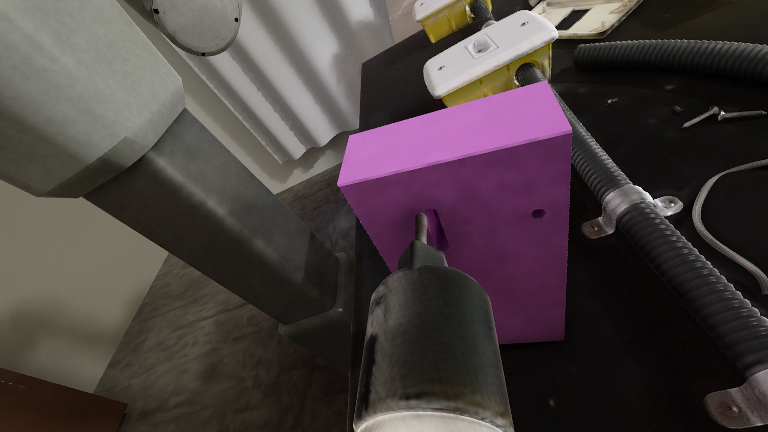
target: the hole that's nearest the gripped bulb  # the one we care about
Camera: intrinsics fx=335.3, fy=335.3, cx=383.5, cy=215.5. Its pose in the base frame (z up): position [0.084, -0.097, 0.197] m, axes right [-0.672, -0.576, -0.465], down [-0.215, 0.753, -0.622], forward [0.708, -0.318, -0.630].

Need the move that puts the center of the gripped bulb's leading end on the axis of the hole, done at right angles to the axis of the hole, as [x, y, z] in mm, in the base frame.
[-2.4, -1.7, -0.7]
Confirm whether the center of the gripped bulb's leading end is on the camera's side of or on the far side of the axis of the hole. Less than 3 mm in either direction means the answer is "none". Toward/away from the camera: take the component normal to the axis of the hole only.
none
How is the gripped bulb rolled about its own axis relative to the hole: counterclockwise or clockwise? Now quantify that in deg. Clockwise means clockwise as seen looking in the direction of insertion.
0 degrees
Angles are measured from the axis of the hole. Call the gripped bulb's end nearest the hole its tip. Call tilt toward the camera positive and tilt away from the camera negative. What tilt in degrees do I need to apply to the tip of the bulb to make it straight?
+8°
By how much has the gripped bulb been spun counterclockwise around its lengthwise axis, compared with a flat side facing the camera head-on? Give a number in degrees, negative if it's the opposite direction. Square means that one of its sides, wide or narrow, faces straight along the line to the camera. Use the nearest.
14
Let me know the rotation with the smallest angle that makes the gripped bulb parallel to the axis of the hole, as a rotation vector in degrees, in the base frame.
[-6, -4, -4]
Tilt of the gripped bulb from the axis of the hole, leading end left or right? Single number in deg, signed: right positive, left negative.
-1
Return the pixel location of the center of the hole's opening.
(436, 231)
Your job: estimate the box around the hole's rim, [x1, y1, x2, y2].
[422, 208, 449, 251]
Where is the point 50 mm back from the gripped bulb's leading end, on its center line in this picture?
(431, 378)
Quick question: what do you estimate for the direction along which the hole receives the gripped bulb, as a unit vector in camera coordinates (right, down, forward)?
[0.08, -0.74, 0.67]
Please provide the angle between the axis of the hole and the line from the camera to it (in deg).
50 degrees
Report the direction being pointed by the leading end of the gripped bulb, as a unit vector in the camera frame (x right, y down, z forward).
[0.08, -0.63, 0.77]
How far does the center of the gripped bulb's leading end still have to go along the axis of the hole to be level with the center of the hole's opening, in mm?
2.0 mm
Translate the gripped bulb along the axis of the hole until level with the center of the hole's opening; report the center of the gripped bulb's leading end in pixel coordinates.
(428, 232)
